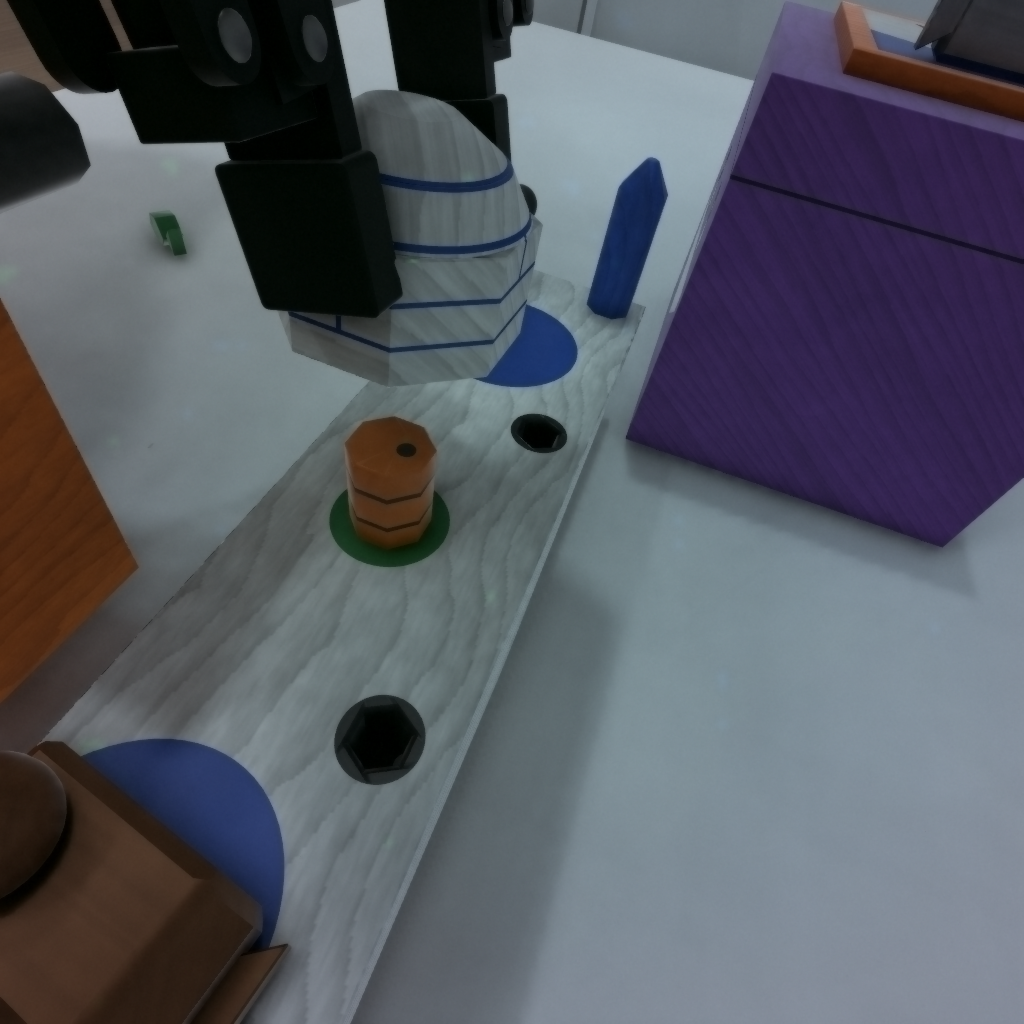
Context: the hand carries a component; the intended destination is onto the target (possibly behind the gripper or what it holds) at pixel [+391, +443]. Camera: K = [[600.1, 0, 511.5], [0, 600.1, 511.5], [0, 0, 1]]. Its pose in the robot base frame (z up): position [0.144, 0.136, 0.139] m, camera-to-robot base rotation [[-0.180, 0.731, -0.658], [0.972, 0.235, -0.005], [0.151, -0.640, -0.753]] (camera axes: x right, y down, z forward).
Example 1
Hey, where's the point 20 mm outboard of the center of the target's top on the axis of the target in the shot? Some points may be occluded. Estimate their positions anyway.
[391, 348]
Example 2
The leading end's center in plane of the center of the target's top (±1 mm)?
no
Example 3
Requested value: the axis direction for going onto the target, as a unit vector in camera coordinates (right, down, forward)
[-0.15, 0.64, 0.75]
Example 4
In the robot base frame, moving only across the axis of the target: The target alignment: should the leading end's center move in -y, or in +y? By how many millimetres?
+y, 2 mm
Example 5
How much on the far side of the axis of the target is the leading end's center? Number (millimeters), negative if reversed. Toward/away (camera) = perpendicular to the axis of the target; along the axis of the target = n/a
13
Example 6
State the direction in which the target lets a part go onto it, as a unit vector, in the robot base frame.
[0.00, 0.00, -1.00]
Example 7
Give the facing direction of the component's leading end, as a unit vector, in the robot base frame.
[0.06, -0.02, -1.00]
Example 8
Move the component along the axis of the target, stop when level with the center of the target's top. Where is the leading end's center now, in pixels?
[399, 397]
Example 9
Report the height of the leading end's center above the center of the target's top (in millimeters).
17 mm
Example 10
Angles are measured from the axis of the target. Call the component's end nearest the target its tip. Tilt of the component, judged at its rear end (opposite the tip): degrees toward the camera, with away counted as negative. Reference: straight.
-3°
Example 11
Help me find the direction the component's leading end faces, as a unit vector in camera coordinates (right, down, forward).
[-0.18, 0.68, 0.71]
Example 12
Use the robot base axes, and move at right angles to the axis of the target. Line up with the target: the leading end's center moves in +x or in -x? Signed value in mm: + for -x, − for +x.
-12
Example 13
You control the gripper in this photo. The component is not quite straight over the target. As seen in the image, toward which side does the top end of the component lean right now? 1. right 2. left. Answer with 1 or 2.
1
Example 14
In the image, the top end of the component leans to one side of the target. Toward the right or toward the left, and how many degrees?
Toward the right, 2°
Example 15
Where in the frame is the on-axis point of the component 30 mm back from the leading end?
[411, 112]
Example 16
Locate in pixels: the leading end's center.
[400, 317]
